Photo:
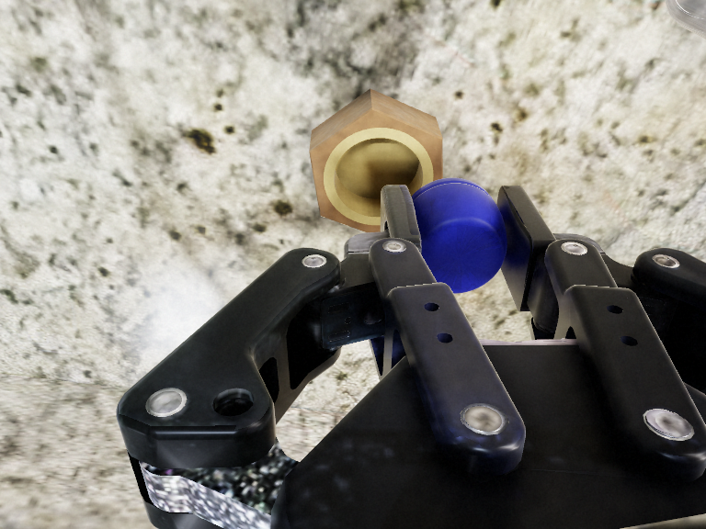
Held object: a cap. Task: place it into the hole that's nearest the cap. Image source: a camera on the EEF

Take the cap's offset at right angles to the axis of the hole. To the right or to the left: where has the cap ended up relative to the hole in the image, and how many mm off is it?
To the right, 21 mm
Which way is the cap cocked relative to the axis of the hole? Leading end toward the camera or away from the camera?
Away
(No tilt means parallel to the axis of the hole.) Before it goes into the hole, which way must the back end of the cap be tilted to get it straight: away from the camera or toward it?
The back end must be tilted 5° away from the camera.
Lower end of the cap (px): (447, 219)
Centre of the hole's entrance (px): (378, 179)
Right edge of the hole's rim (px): (422, 170)
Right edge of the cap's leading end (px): (494, 209)
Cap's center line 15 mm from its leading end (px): (454, 243)
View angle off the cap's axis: 30°
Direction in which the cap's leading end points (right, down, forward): [-0.01, -0.55, 0.84]
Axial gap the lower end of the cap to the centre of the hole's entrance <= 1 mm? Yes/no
No
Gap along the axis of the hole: 31 mm
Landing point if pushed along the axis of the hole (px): (434, 172)
